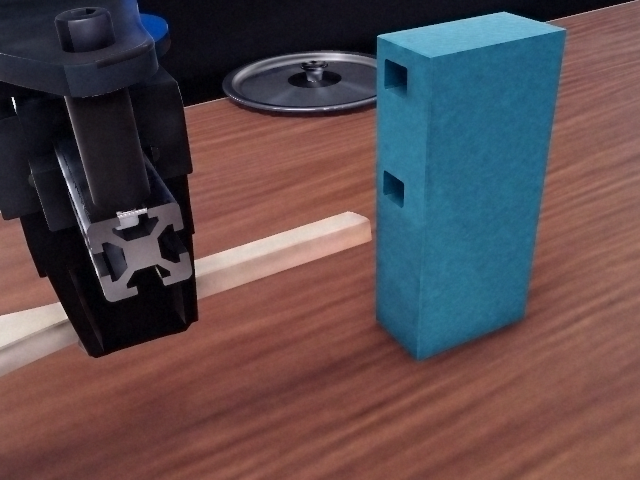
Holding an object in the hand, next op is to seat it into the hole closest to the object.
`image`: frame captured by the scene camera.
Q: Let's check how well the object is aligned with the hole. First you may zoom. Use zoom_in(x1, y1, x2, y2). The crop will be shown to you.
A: zoom_in(210, 110, 480, 380)
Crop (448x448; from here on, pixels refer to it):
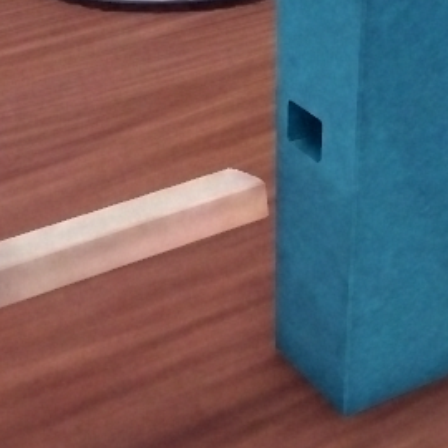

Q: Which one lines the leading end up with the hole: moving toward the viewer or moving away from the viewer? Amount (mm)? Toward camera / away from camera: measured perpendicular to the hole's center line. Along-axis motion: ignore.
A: 0.7 mm toward

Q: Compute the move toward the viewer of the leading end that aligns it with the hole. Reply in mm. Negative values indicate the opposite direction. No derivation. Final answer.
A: +0.7

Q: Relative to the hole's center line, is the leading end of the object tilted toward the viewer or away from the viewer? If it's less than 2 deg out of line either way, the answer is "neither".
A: neither

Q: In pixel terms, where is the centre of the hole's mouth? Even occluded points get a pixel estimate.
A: [304, 131]

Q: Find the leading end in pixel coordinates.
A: [254, 190]

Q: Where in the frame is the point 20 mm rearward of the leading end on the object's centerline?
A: [125, 232]

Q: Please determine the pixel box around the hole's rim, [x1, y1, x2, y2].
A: [287, 100, 322, 161]

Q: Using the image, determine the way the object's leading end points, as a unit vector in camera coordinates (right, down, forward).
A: [0.88, -0.28, 0.37]

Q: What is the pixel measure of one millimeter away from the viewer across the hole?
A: 3.5

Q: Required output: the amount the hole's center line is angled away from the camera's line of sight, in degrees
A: 61

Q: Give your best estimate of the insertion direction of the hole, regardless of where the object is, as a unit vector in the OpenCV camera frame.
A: [0.88, -0.27, 0.38]
